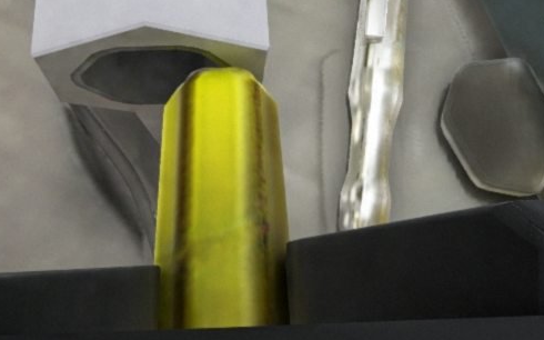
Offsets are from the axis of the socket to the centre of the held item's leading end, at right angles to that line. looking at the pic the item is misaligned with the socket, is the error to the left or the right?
to the right
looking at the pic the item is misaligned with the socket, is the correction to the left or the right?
to the left
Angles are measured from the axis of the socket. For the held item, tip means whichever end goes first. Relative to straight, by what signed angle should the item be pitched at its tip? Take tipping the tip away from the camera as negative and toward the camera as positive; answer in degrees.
+14°
